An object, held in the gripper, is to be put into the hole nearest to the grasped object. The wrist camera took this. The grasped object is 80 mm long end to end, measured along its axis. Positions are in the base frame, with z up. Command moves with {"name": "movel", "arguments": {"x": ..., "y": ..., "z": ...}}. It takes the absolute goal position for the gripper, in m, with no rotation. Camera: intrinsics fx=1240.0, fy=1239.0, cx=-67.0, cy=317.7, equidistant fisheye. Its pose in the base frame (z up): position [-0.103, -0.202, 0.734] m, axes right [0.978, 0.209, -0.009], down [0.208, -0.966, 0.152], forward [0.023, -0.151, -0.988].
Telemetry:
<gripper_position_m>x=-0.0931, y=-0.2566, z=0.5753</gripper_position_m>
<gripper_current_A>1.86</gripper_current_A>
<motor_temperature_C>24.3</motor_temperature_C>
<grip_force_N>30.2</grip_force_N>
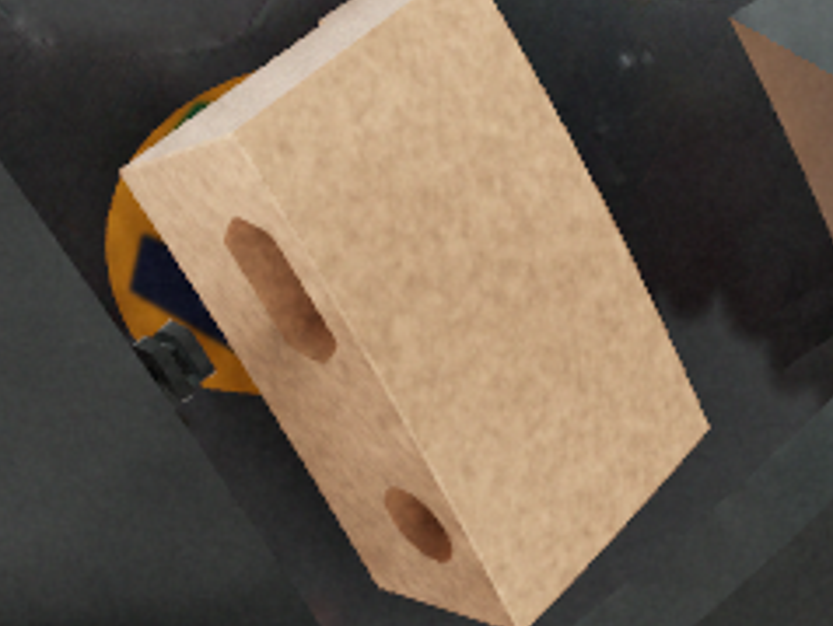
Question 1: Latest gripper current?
1.86 A
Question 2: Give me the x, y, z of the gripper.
x=-0.0931, y=-0.2566, z=0.5753
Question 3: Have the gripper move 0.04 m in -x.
{"name": "movel", "arguments": {"x": -0.1331, "y": -0.2566, "z": 0.5753}}
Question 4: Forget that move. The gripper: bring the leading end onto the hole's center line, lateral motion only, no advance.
{"name": "movel", "arguments": {"x": -0.0918, "y": -0.2569, "z": 0.5776}}
